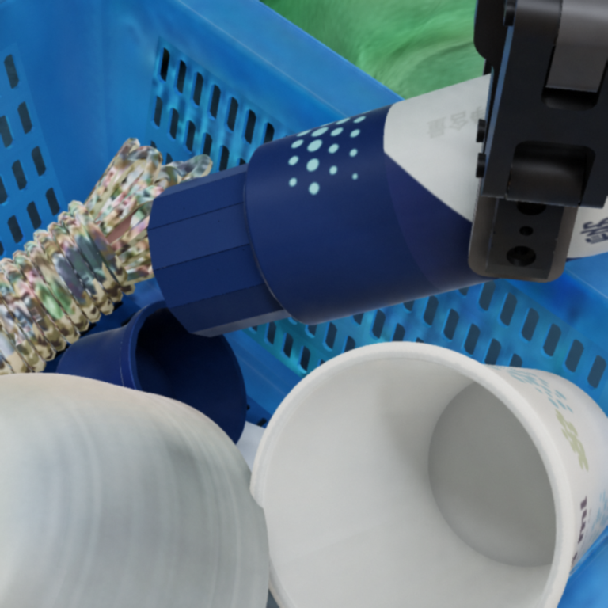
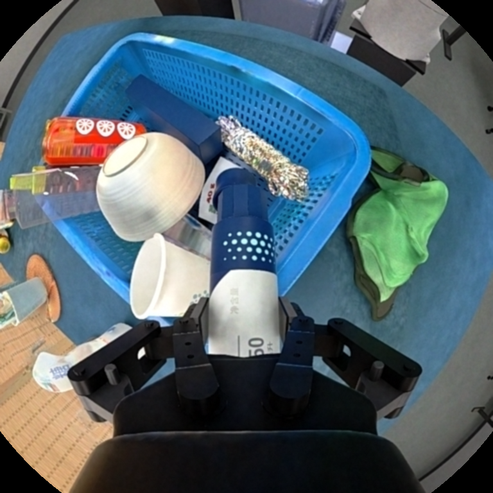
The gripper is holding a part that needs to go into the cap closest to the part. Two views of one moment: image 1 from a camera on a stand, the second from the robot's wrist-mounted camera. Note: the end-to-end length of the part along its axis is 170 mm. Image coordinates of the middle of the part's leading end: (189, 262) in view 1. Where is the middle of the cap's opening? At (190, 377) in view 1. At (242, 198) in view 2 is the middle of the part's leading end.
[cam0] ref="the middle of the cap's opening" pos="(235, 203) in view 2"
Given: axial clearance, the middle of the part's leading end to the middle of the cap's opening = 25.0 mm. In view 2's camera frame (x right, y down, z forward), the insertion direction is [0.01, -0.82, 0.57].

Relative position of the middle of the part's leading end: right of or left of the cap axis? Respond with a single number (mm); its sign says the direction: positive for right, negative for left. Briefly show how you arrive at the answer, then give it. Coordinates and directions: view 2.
Leading end at (242, 198), cap at (235, 203)
Gap along the axis ≈ 25.0 mm
Pushed straight in, it lands at (243, 180)
Its miss has a component of 7.1 px right
Scale that way ≈ 1.01 px/mm
Offset = 7.1 / 1.01 = 7.0 mm
So: +7.0
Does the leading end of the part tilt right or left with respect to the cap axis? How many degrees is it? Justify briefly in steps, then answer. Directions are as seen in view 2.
Leading end at (242, 198)
50 mm back along its center line: (243, 253)
If it were straight, that would be at (241, 246)
The difference has a component of 2.8 px right
At about 1.37 px/mm, that's 2.8 / 1.37 = 2.0 mm
Its rear end leans asin(2.0 / 50) = 2° that way, so its leading end points left
So: left, 2°
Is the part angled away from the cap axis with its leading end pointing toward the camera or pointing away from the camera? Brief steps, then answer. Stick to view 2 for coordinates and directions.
If it were straight, the part would be seen about 43° from end-on
It's seen about 55° from end-on
Its rear end leans 55 - 43 = 12° away from the camera, so its leading end points toward the camera
So: toward
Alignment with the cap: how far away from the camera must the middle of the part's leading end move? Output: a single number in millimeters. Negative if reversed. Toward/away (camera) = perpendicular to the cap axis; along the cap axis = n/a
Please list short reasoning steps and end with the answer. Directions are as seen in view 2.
View 2: leading end at (242, 198), cap at (235, 203)
View 1: leading end at (189, 262), cap at (190, 377)
Let g be the gap along the axis, d the offset away from view 2's camera, and s the offset to the right in view 2
s ≈ 7.0 mm
In view 2 it looks -4.3 mm out along the axis: 0.69 g + 0.72 d - 0.02 s = -4.3
In view 1 it looks -28.5 mm across the axis (down is positive): 0.82 d - 0.58 s = -28.5
Solving: g = 25.1 mm, d = -29.8 mm
So: +29.8
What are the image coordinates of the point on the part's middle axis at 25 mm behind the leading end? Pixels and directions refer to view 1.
(270, 239)
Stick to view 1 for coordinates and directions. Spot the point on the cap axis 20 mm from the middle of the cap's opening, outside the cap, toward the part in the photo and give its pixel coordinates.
(242, 355)
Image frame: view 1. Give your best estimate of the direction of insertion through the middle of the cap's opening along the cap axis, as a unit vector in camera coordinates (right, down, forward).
[-0.76, 0.34, 0.56]
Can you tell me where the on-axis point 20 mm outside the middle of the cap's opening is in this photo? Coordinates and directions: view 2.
(234, 217)
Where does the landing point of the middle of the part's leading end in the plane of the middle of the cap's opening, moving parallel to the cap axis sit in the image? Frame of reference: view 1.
(124, 294)
